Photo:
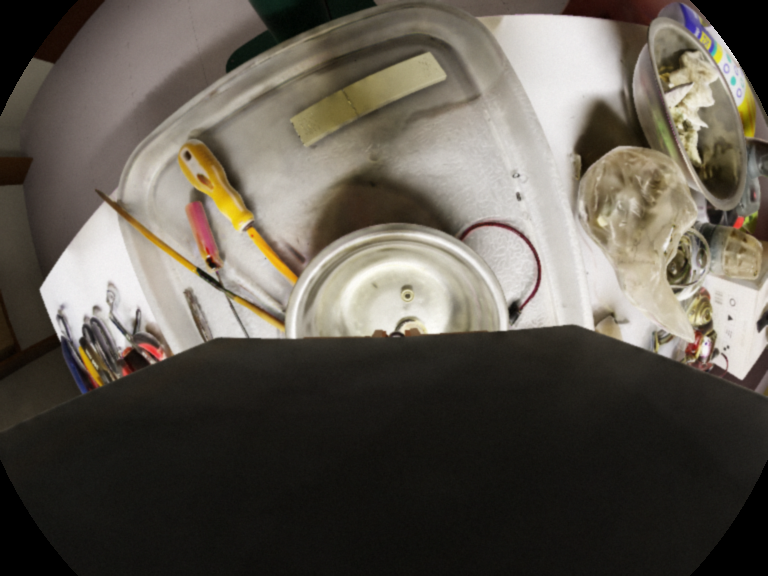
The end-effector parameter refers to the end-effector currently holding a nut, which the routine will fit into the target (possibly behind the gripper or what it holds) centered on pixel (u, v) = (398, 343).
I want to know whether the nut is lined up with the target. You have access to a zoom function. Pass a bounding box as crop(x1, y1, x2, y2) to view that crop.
crop(170, 146, 600, 576)
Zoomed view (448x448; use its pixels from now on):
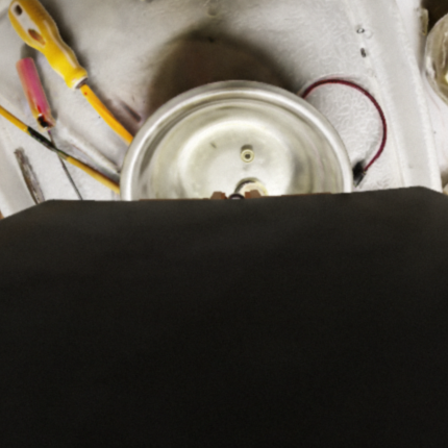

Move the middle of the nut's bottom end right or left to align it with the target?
right

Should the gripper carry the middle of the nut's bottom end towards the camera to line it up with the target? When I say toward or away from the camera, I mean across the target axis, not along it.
no

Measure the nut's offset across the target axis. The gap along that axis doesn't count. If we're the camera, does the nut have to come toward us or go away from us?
away from us

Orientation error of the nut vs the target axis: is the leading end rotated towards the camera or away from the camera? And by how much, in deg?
Can't tell exactly from this view: probably between 2° towards and 31° away. A closer look or another angle would help.

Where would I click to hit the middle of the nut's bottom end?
(236,201)

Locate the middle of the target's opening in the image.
(238,205)

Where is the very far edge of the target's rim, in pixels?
(244,290)

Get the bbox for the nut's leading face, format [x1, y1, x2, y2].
[226, 192, 245, 210]

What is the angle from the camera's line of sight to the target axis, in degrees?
25

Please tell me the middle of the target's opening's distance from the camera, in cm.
17.7 cm

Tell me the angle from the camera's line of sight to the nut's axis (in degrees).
15

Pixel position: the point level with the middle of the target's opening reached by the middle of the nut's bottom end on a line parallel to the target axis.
(235,194)
